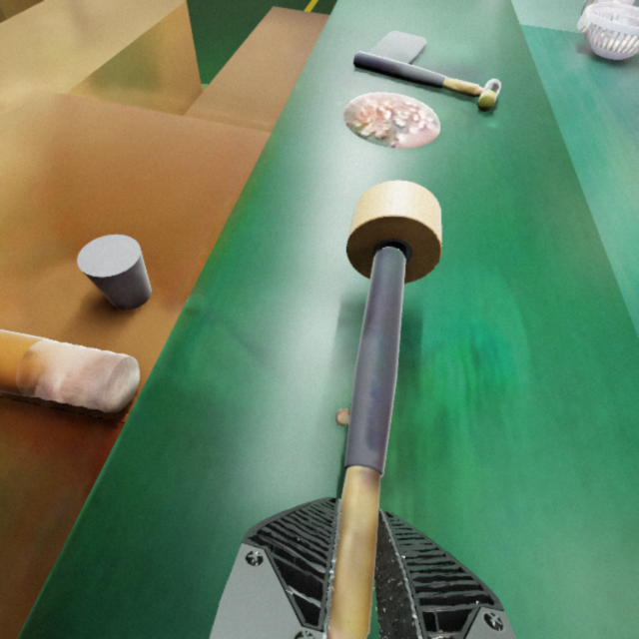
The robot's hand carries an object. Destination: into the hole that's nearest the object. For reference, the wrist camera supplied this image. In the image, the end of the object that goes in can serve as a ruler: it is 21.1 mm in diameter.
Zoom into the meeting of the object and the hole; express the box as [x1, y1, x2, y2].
[320, 200, 490, 370]
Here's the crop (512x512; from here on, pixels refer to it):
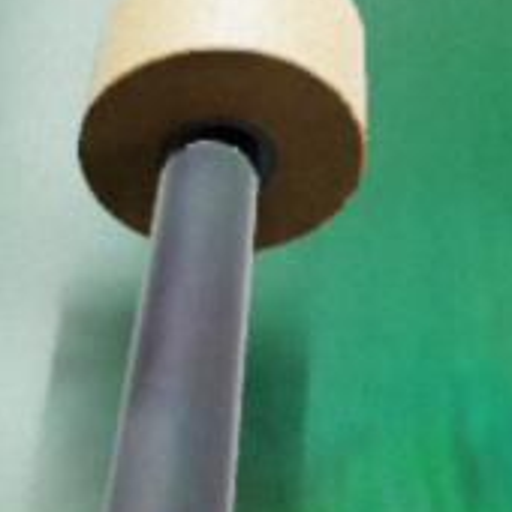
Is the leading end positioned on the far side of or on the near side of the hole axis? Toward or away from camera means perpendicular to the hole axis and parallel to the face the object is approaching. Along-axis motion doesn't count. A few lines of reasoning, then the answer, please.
Leading end at [209, 172], hole at [217, 161]
Gap along the axis ≈ 7.6 mm
Pushed straight in, it lands at [211, 149]
Its miss has a component of 11.7 px to the near side
Scale that way ≈ 3.23 px/mm
Offset = 11.7 / 3.23 = 3.6 mm
=> near side
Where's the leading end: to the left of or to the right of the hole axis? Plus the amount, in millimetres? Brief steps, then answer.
Leading end at [209, 172], hole at [217, 161]
Gap along the axis ≈ 7.6 mm
Pushed straight in, it lands at [211, 149]
Its miss has a component of 6.8 px left
Scale that way ≈ 4.44 px/mm
Offset = 6.8 / 4.44 = 1.5 mm
=> 1.5 mm left
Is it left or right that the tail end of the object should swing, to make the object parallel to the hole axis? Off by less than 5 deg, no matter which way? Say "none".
none
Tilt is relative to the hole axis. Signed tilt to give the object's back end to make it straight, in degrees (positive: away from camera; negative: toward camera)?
+7°
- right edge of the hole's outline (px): [267, 164]
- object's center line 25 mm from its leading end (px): [200, 245]
